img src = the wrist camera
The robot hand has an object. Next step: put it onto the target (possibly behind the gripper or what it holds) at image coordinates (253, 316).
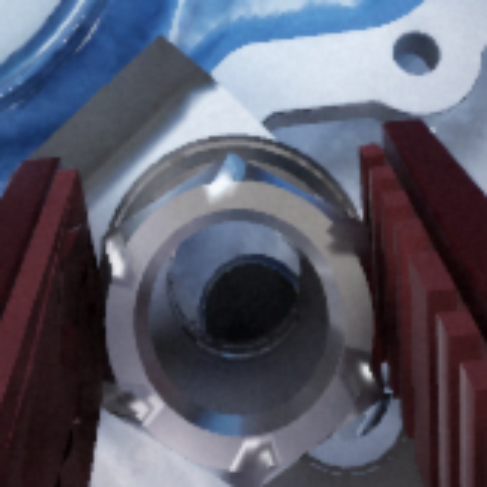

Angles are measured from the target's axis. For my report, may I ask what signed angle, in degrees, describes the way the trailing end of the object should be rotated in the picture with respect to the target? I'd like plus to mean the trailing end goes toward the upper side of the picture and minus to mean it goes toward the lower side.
+9.8°

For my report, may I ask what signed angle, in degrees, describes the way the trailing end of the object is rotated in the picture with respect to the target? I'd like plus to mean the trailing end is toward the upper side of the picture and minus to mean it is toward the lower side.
-9.8°

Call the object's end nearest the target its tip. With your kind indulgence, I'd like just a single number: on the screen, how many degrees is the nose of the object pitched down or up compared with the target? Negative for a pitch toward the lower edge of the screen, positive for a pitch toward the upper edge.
+9.8°

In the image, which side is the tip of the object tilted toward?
Left

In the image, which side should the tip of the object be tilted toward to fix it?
Right

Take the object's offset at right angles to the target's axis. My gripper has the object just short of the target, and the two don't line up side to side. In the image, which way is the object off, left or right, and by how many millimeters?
Left, 1.4 mm

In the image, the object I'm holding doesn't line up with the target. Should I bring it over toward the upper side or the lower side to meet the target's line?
lower

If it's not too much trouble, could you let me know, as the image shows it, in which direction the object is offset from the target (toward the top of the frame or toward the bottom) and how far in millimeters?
Toward the top of the frame, 5.0 mm
